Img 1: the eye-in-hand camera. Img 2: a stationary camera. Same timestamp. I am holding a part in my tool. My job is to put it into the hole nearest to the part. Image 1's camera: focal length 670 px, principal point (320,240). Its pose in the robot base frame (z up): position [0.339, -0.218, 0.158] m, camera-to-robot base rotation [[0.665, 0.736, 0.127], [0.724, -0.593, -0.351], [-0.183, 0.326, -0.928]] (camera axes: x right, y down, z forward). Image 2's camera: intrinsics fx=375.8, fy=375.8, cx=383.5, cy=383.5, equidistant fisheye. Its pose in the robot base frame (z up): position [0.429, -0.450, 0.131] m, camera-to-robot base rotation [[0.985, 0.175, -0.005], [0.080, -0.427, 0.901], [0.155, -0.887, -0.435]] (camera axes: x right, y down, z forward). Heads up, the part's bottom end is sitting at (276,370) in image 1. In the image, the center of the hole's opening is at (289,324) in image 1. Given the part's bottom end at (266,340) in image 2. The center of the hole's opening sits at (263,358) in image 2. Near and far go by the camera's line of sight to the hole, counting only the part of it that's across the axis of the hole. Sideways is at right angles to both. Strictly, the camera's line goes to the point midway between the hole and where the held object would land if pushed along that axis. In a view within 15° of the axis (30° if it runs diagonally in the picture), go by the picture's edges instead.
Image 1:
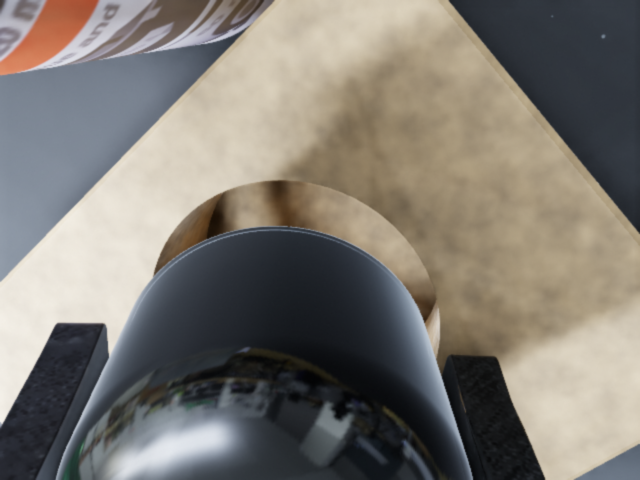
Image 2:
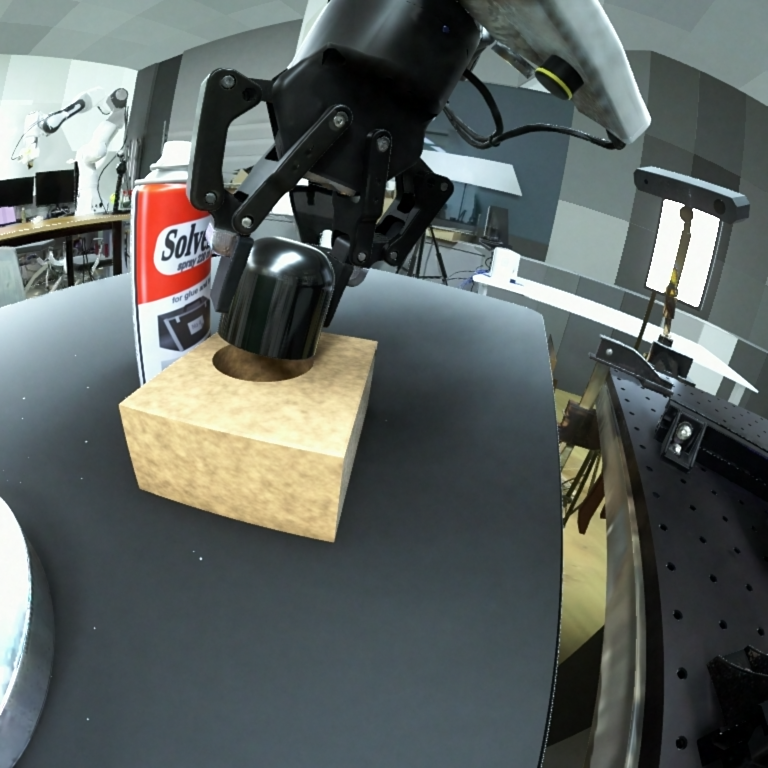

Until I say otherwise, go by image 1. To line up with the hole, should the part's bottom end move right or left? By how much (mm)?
1.6 mm left
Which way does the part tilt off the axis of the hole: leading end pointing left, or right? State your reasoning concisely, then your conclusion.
Leading end at (276,370)
20 mm back along its center line: (271,445)
If it were straight, that would be at (243,440)
The difference has a component of 27.6 px right
At about 6.93 px/mm, that's 27.6 / 6.93 = 4.0 mm
Its tail end leans asin(4.0 / 20) = 12° that way, so its leading end points left
Final answer: Left
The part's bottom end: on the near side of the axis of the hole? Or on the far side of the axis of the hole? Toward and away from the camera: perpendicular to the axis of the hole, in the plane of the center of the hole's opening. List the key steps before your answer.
Image 1: leading end at (276,370), hole at (289,324)
Image 2: leading end at (266,340), hole at (263,358)
Let g be the gap along the axis, d the offset away from image 1's camera, and s the offset to the right in image 1
s ≈ 1.6 mm
In image 1 it looks 8.0 mm out along the axis: 0.49 g + 0.87 d - 0.01 s = 8.0
In image 2 it looks 9.5 mm out along the axis: 0.92 g - 0.4 d + 0.02 s = 9.5
Solving: g = 11.5 mm, d = 2.7 mm
Final answer: Far side
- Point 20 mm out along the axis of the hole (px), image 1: (261,379)
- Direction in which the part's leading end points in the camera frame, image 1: [-0.02, -0.36, 0.93]
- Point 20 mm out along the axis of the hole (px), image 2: (264,322)
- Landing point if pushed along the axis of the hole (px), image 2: (266,360)
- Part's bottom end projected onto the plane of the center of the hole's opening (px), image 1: (291,339)
